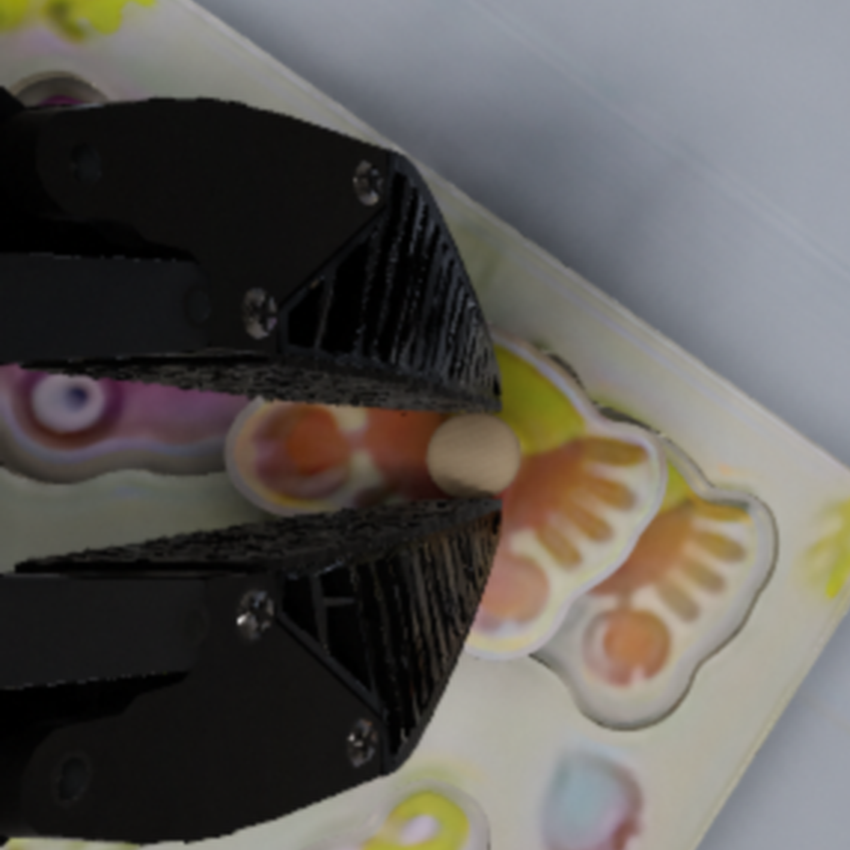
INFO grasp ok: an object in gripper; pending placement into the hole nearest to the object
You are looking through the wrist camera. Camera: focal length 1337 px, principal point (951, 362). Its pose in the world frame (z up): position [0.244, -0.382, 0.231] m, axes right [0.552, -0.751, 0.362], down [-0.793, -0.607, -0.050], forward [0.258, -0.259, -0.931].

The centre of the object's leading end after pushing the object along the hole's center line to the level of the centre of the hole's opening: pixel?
(456, 462)

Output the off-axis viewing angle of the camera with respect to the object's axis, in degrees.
2 degrees

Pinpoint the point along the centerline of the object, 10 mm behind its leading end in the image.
(458, 463)

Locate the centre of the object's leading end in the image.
(457, 462)

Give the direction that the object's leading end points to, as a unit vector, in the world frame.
[0.00, 0.00, -1.00]

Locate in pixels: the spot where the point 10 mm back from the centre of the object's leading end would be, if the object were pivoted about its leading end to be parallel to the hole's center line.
(458, 463)

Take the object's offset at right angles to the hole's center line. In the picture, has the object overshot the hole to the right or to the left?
It has overshot to the left.

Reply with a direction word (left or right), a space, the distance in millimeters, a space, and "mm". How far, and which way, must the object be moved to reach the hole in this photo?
right 19.3 mm

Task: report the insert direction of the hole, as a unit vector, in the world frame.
[0.00, 0.00, -1.00]

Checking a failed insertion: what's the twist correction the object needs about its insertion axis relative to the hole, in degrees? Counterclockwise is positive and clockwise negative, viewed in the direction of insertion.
2°

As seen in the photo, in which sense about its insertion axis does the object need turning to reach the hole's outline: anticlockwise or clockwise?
anticlockwise

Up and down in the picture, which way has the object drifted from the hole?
Up

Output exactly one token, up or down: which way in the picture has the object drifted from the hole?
up

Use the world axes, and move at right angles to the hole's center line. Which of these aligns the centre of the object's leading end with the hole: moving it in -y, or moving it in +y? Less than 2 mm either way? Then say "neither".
-y

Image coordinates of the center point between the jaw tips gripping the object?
(472, 455)

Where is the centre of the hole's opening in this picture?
(581, 543)

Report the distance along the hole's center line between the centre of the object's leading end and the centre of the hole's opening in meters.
Can't tell exactly from nearly end-on: roughly 0.0000 to 0.0060 m. A side view would help.

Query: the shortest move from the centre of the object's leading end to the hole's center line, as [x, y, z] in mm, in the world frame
[0.7, -23.4, 0.0]

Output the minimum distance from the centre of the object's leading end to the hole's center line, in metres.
0.0235 m
